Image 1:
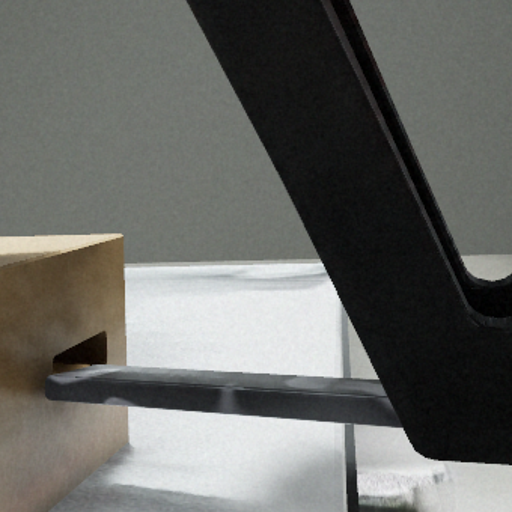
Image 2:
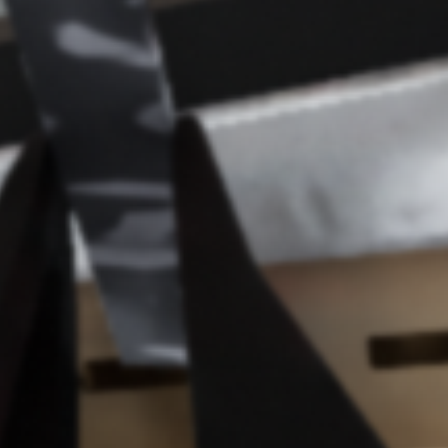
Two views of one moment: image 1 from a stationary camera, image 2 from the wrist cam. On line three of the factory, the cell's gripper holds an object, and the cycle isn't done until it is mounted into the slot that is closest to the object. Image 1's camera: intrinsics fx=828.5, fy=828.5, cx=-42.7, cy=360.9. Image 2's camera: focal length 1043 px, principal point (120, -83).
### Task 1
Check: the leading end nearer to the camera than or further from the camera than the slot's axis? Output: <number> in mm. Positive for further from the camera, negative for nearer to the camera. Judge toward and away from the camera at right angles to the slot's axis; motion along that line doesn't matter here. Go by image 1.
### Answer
-5.4

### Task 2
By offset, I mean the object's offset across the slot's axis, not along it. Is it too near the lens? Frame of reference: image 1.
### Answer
Yes

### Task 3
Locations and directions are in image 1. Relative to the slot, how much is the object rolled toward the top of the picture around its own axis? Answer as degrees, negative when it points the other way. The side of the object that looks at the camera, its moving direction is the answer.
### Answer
8

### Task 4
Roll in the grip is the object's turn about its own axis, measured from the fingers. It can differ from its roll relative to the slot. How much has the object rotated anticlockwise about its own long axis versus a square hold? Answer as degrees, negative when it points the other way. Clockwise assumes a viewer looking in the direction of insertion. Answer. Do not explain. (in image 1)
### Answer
-9

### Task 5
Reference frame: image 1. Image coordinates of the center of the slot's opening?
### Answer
(81, 361)

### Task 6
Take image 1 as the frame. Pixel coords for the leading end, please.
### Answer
(71, 381)

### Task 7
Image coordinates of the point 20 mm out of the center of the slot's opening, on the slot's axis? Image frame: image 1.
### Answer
(218, 369)

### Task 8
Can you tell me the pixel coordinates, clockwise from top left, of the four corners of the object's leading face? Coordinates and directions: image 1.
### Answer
(44, 374), (94, 363), (94, 386), (44, 400)

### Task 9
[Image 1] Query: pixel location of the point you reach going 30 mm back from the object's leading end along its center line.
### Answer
(296, 395)

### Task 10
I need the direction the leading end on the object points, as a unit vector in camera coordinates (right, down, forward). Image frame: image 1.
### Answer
[-0.86, -0.05, 0.51]

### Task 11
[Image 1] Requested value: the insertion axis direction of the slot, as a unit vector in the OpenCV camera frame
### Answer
[-0.85, -0.05, 0.52]

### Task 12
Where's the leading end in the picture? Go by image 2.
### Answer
(174, 358)

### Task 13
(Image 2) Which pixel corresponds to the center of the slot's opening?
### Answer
(140, 372)

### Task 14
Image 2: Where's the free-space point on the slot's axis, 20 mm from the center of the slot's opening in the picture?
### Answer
(120, 305)

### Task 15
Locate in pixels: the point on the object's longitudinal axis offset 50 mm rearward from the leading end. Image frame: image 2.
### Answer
(122, 168)

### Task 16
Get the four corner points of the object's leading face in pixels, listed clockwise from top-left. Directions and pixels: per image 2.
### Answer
(123, 346), (229, 350), (227, 371), (120, 365)

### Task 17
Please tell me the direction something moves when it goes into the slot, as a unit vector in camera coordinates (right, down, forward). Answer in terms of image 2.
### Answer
[0.16, 0.78, 0.60]

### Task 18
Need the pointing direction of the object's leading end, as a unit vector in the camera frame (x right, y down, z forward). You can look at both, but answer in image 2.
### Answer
[0.18, 0.78, 0.60]

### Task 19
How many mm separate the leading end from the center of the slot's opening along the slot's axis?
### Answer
0.8 mm

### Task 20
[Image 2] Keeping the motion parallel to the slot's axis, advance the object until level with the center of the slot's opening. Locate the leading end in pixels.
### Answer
(175, 360)

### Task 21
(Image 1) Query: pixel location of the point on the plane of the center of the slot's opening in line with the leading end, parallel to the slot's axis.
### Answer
(65, 380)
